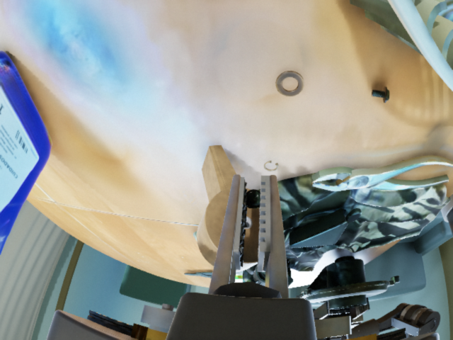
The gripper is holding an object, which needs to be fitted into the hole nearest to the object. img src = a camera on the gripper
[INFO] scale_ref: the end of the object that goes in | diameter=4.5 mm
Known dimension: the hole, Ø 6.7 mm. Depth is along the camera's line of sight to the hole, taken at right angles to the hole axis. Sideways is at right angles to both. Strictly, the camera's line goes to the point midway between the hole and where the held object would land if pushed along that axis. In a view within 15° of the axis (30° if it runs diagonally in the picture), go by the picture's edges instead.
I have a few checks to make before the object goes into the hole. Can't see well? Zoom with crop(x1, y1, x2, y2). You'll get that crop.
crop(180, 150, 280, 250)
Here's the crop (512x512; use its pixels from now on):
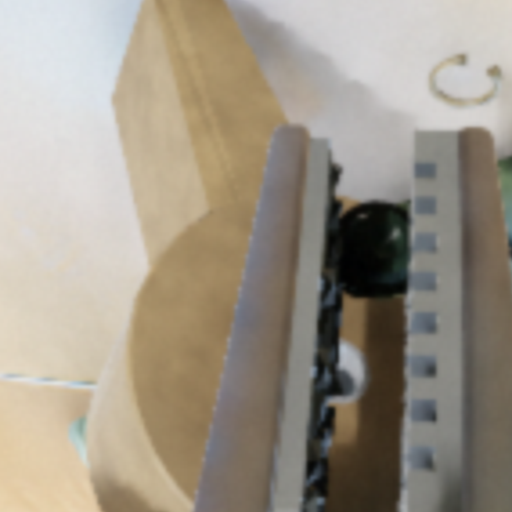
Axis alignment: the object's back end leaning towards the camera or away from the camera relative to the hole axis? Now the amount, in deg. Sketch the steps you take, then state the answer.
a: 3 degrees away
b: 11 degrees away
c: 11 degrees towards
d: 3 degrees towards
If it were straight, the object would be seen about 35° from end-on
It's seen about 24° from end-on
Its back end leans 35 - 24 = 11° towards the camera, so its leading end points away from the camera
Answer: c
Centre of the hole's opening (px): [336, 370]
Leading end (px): [358, 279]
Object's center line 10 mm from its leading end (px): [382, 245]
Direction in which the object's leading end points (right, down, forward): [-0.14, 0.46, 0.87]
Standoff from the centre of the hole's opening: 16.9 mm
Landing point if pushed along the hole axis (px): [305, 344]
